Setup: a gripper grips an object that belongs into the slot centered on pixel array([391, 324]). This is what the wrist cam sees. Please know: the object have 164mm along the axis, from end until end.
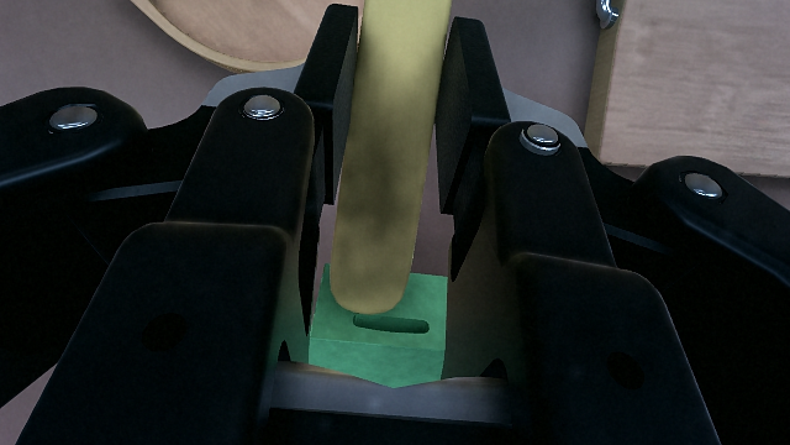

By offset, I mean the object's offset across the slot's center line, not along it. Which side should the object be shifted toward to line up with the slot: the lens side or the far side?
the lens side
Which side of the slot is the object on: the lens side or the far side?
the far side
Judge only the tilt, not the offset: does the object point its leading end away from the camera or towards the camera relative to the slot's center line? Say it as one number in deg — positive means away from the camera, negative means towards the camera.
-6
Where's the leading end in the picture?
[364, 311]
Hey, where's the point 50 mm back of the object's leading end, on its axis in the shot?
[383, 180]
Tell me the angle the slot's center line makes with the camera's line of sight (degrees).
35 degrees
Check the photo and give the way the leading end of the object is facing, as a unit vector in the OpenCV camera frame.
[-0.15, 0.81, 0.57]
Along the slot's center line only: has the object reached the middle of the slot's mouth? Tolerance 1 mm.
Yes
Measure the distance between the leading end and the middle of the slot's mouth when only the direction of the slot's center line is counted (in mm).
0.9 mm
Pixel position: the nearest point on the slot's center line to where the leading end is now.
[391, 322]
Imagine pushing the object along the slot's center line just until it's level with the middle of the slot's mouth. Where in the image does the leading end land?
[363, 313]
